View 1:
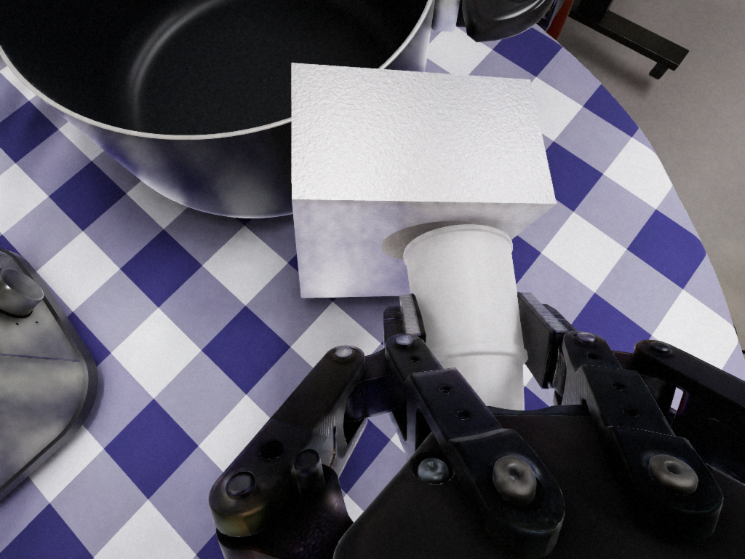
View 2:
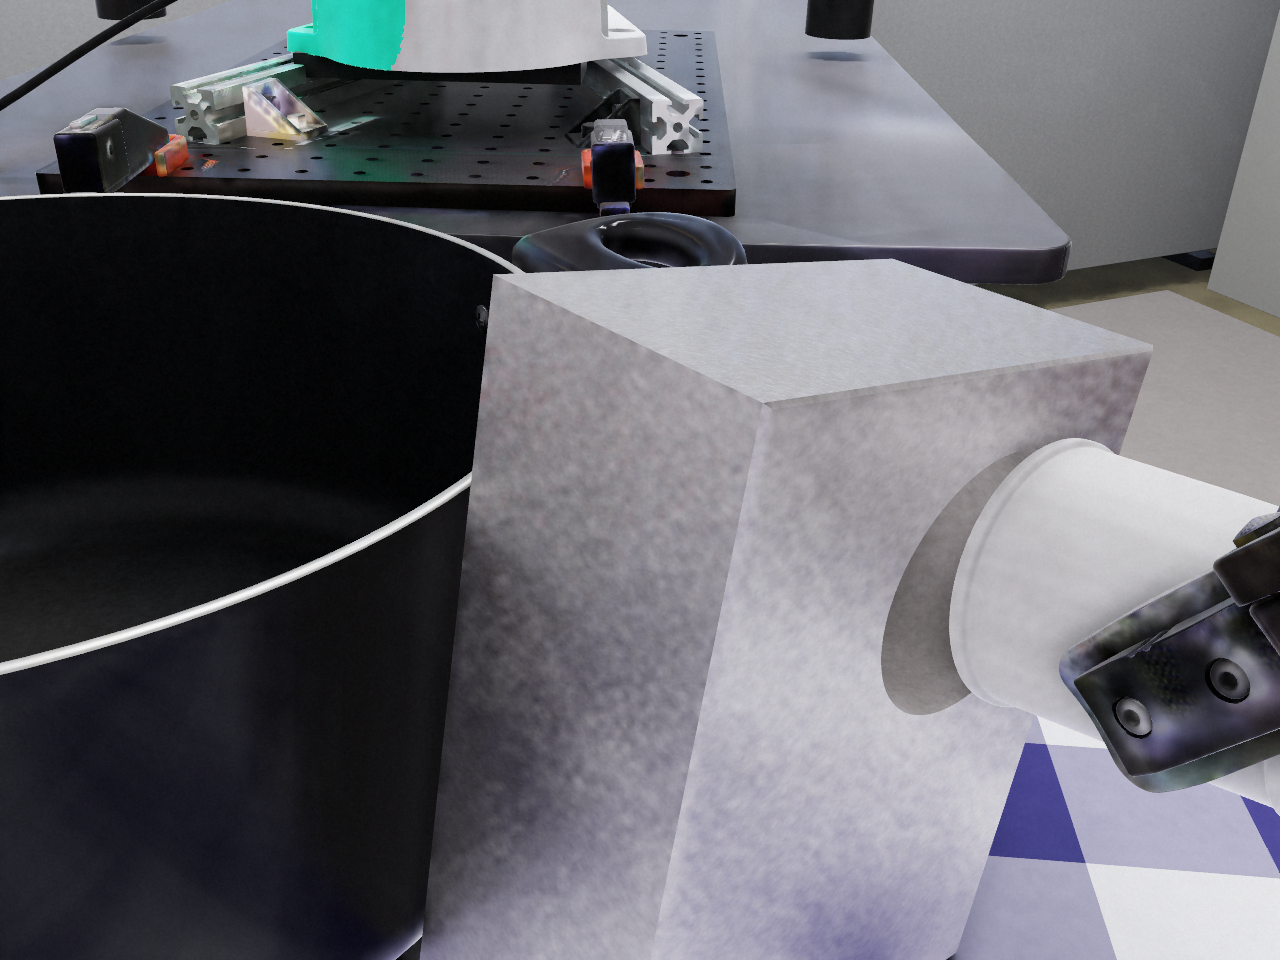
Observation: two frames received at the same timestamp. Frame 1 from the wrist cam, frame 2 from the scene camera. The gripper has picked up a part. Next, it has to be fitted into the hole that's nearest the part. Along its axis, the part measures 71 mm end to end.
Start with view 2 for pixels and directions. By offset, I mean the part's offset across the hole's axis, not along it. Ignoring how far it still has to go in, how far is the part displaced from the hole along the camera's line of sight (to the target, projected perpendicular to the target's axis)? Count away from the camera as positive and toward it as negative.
+6 mm
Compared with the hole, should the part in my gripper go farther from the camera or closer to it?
It should go closer to the camera.
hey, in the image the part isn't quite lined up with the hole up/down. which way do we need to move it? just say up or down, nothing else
down
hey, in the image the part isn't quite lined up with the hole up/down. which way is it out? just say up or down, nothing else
up
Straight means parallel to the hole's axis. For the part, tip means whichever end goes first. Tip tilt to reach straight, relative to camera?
7° toward the camera.
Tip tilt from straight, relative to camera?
7° away from the camera.
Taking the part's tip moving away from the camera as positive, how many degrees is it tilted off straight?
7°
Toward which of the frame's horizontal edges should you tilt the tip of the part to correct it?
Toward the top edge
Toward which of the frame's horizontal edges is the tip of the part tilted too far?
Toward the bottom edge
